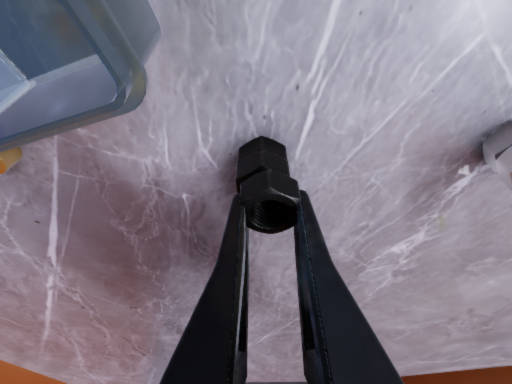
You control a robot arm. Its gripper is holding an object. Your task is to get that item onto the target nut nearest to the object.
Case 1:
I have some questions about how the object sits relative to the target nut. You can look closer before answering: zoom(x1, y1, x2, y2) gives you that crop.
zoom(200, 110, 320, 230)
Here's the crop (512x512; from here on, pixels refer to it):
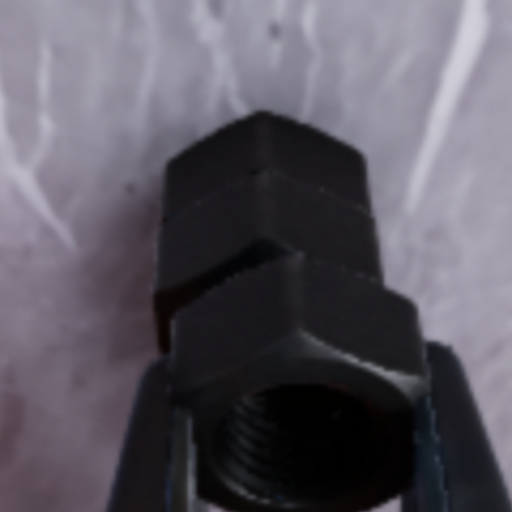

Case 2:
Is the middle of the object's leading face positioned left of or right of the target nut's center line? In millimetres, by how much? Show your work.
Leading end at (296, 352), target nut at (271, 344)
Gap along the axis ≈ 3.6 mm
Pushed straight on, it lands at (295, 328)
Its miss has a component of 25.0 px right
Scale that way ≈ 9.75 px/mm
Offset = 25.0 / 9.75 = 2.6 mm
So: Right, 2.6 mm

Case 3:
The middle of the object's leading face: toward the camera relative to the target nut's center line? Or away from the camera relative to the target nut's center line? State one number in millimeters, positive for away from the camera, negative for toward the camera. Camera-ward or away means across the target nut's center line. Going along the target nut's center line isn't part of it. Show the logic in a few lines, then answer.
Leading end at (296, 352), target nut at (271, 344)
Gap along the axis ≈ 3.6 mm
Pushed straight on, it lands at (295, 328)
Its miss has a component of 15.2 px toward the camera
Scale that way ≈ 7.13 px/mm
Offset = 15.2 / 7.13 = 2.1 mm
So: -2.1

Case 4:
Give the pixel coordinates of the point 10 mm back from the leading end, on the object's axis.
(300, 425)

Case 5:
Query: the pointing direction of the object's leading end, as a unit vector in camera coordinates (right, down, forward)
[0.00, -0.68, 0.74]
